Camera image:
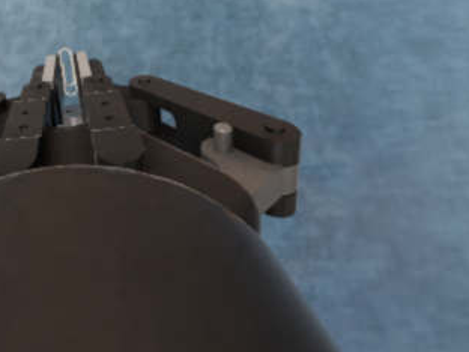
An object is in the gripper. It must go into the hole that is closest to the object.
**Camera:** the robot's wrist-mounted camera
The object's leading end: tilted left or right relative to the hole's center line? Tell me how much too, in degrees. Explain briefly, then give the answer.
Leading end at (71, 95)
20 mm back along its center line: (67, 62)
If it were straight, that would be at (65, 61)
The difference has a component of 1.3 px right
At about 1.83 px/mm, that's 1.3 / 1.83 = 0.7 mm
Its tail end leans asin(0.7 / 20) = 2° that way, so its leading end points left
Final answer: Left, 2°
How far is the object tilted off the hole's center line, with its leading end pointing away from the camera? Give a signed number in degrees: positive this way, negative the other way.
6
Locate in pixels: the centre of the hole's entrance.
(74, 110)
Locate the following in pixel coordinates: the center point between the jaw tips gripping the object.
(68, 75)
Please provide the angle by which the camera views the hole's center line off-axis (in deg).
66°
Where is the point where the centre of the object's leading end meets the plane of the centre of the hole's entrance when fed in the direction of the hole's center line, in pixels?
(74, 108)
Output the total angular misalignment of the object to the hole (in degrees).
7°
